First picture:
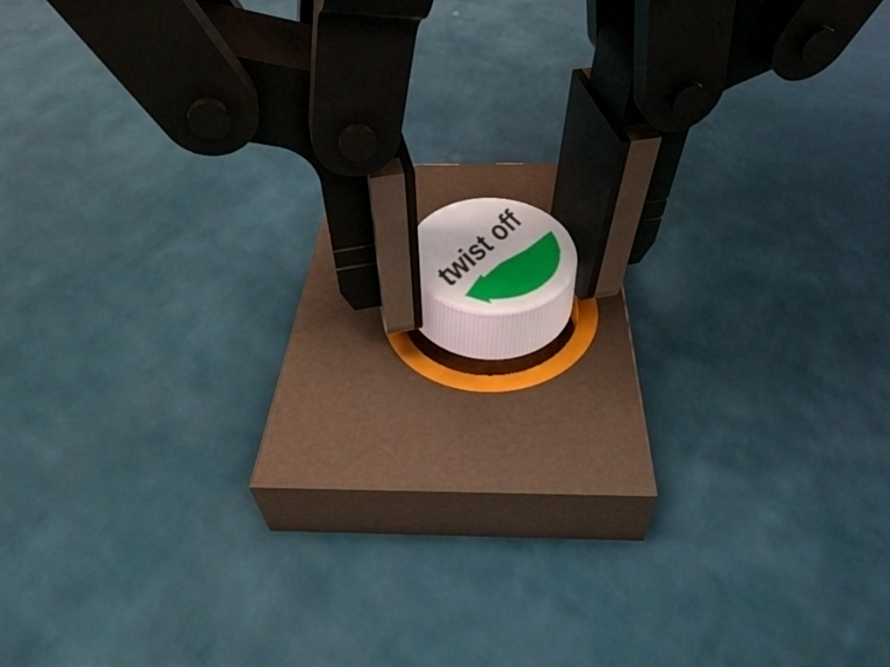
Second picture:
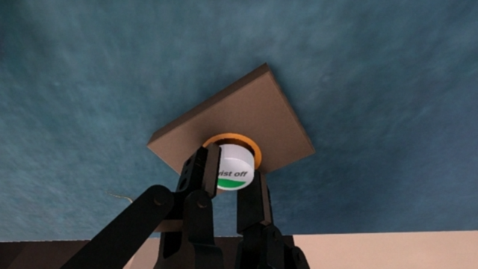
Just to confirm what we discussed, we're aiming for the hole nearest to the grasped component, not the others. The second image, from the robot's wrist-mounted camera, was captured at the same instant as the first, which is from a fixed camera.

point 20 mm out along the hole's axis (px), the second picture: (229, 180)
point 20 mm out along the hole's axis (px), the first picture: (488, 231)

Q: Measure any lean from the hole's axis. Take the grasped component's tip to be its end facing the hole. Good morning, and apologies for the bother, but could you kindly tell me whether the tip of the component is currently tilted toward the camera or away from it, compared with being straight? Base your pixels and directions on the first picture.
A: Away

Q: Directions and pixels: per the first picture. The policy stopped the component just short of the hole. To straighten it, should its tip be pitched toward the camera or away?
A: Its tip should be pitched toward the camera.
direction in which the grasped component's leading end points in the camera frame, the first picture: [0.00, 0.65, 0.76]
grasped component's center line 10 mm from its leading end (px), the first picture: (491, 259)

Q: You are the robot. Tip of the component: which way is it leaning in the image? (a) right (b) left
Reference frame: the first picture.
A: b
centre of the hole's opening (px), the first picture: (489, 308)
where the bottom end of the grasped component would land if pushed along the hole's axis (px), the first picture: (489, 308)
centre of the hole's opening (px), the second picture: (230, 158)
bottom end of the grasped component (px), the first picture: (488, 295)
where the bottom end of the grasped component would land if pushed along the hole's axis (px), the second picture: (230, 158)
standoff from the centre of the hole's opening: 4 mm
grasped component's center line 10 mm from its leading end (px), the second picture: (229, 173)
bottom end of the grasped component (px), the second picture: (230, 161)
